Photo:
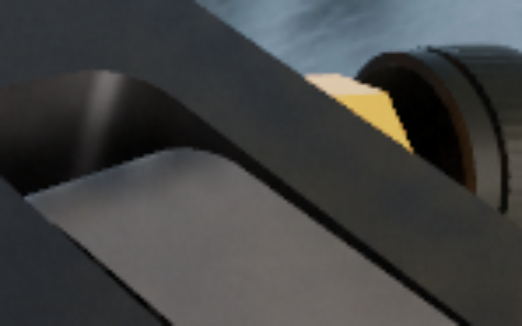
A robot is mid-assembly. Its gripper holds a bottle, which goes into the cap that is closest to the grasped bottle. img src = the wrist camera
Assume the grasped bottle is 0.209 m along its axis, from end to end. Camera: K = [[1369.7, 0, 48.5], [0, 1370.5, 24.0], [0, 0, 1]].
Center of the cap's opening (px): [401, 164]
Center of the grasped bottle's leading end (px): [351, 170]
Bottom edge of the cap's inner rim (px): [418, 265]
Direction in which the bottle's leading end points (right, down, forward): [0.89, -0.02, 0.46]
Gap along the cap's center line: 7 mm
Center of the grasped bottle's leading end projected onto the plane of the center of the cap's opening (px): [400, 163]
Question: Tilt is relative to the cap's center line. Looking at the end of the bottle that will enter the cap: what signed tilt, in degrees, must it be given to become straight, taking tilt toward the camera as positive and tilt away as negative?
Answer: 7°
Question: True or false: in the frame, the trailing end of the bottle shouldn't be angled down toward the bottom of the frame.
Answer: False
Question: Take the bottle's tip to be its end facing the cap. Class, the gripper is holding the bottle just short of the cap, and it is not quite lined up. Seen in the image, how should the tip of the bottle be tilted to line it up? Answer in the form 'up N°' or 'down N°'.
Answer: up 2°
